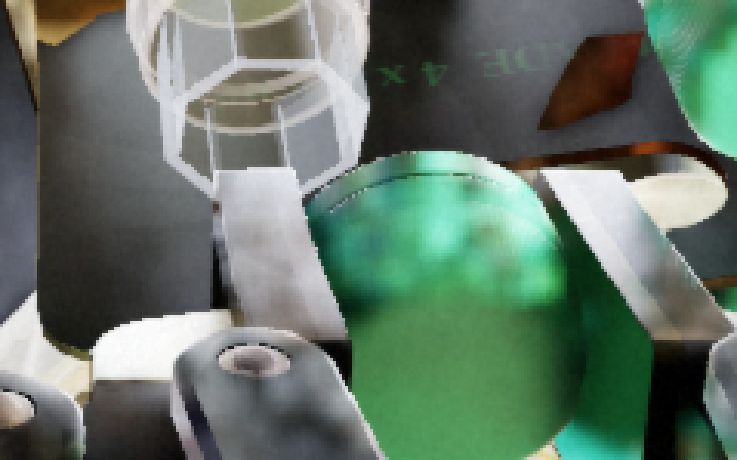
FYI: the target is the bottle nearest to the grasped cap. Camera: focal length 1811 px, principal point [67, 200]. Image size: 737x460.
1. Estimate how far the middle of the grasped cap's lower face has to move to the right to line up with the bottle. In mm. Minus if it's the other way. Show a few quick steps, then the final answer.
Leading end at [416, 258], bottle at [266, 133]
Gap along the axis ≈ 16.4 mm
Pushed straight on, it lands at [389, 137]
Its miss has a component of 121.1 px to the right
Scale that way ≈ 10.18 px/mm
Offset = 121.1 / 10.18 = 11.9 mm
So: -11.9

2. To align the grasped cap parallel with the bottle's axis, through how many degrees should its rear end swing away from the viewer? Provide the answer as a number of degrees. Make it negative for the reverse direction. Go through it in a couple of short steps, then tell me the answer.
If it were straight, the grasped cap would be seen about 48° from end-on
It's seen about 41° from end-on
Its rear end leans 48 - 41 = 7° toward the viewer, so its leading end points away from the viewer
So: +7

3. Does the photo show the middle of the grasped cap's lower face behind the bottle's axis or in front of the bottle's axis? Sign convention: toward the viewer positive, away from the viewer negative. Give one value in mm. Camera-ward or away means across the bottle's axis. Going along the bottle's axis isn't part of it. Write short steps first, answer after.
Leading end at [416, 258], bottle at [266, 133]
Gap along the axis ≈ 16.4 mm
Pushed straight on, it lands at [389, 137]
Its miss has a component of 27.1 px away from the viewer
Scale that way ≈ 7.26 px/mm
Offset = 27.1 / 7.26 = 3.7 mm
So: -3.7

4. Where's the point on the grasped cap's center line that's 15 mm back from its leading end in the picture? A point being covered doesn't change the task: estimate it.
[442, 368]

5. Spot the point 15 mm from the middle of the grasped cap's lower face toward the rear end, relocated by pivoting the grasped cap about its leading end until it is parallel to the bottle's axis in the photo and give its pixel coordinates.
[443, 384]

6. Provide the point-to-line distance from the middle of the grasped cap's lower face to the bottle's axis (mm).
12.5 mm
